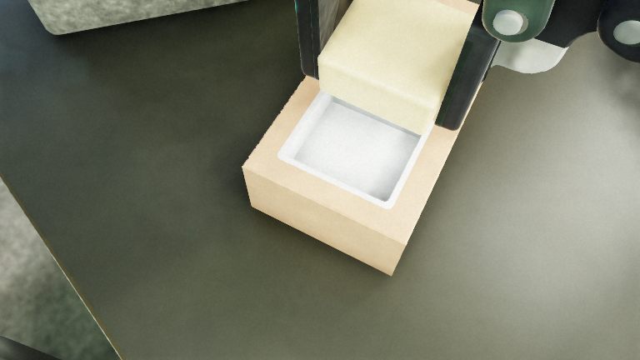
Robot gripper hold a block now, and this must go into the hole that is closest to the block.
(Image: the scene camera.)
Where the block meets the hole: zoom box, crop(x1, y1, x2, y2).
crop(250, 0, 550, 300)
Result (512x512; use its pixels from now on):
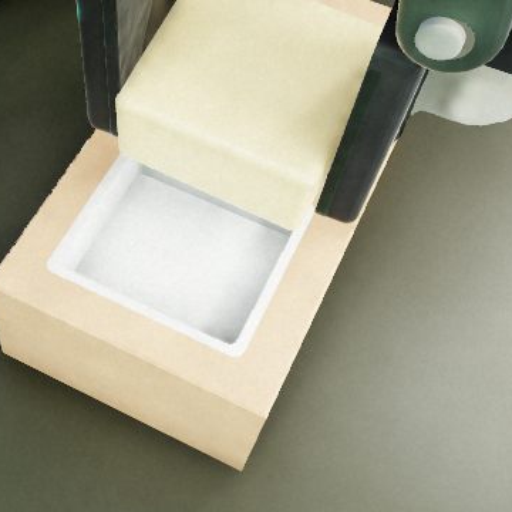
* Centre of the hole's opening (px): (183, 236)
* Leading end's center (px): (244, 123)
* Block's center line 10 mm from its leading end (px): (250, 87)
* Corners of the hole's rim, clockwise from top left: (139, 140), (304, 209), (233, 347), (57, 264)
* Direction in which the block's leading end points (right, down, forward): [0.04, 0.35, 0.94]
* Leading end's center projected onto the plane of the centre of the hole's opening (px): (230, 185)
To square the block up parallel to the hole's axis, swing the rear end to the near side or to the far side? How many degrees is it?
9° to the far side
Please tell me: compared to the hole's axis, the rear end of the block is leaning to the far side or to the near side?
Near side
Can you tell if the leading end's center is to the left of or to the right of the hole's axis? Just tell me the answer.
Right
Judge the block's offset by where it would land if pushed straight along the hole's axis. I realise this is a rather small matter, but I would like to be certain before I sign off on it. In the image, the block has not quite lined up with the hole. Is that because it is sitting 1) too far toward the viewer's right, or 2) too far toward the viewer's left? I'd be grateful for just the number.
1
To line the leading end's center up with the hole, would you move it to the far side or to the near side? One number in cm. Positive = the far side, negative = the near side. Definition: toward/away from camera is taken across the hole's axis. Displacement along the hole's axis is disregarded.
-1.3
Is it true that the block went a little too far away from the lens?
Yes
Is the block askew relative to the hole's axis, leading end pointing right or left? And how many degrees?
1° right
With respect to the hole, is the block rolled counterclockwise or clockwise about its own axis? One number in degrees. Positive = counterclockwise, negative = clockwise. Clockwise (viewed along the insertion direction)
-1
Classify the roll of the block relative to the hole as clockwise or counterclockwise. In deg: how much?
1° clockwise
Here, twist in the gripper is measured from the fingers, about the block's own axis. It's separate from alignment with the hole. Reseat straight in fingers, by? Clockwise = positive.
-2°
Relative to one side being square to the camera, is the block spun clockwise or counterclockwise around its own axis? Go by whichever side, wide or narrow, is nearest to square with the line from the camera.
Clockwise
